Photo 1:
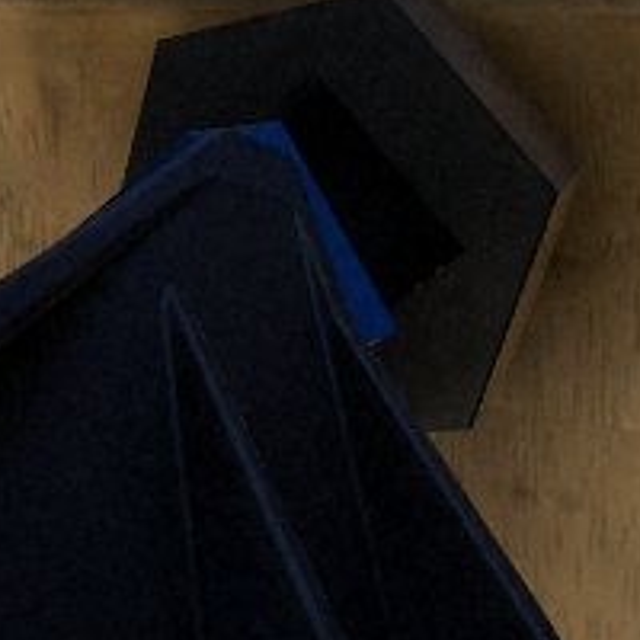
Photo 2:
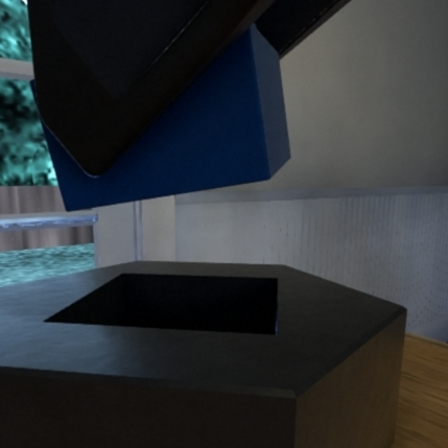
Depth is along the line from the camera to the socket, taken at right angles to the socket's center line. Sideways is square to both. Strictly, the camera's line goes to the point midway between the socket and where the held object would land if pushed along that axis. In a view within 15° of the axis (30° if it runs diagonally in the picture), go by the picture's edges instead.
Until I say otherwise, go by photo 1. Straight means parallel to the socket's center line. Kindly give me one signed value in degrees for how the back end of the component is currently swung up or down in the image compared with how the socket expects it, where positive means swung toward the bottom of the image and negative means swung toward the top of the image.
-8°

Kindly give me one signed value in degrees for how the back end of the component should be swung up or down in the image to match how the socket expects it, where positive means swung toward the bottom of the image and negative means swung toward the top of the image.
+8°

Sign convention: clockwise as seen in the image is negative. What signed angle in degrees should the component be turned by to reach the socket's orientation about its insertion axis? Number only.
7

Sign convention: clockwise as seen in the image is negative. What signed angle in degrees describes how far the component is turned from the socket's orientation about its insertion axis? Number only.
-7

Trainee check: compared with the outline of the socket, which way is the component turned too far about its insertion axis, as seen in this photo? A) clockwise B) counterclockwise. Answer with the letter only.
A

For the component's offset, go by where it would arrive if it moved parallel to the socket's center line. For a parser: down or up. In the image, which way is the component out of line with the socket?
down

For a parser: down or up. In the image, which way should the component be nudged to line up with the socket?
up

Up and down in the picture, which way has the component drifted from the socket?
Down

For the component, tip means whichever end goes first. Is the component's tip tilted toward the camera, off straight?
Yes.
